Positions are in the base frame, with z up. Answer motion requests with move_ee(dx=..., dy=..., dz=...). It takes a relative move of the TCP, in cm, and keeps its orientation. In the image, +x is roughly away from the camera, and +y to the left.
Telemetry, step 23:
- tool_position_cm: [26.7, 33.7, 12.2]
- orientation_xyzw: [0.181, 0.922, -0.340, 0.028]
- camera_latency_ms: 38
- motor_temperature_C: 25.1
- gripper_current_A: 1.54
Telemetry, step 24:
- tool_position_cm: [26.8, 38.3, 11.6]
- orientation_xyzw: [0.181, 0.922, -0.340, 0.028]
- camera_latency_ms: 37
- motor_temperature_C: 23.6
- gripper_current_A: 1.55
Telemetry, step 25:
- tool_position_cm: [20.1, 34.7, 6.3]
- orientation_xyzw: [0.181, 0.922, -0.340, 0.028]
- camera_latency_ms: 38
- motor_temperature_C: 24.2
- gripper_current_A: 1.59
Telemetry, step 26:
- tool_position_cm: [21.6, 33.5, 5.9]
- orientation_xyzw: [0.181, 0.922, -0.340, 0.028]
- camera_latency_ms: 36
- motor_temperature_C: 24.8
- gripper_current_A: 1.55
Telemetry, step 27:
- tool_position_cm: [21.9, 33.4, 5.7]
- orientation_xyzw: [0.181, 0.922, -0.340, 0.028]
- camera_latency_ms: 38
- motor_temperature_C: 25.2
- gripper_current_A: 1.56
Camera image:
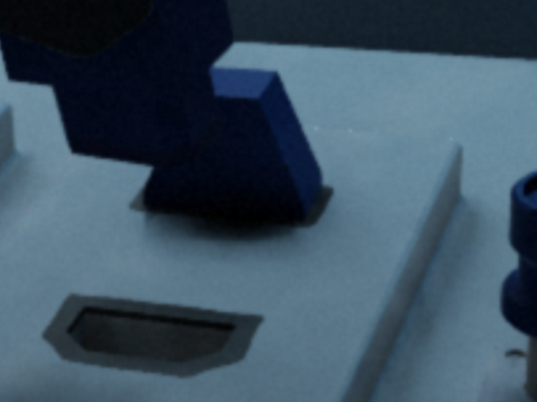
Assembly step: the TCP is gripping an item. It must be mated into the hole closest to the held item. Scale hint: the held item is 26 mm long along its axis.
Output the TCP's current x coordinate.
21.9 cm

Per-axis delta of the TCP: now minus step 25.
[1.8, -1.3, -0.6]
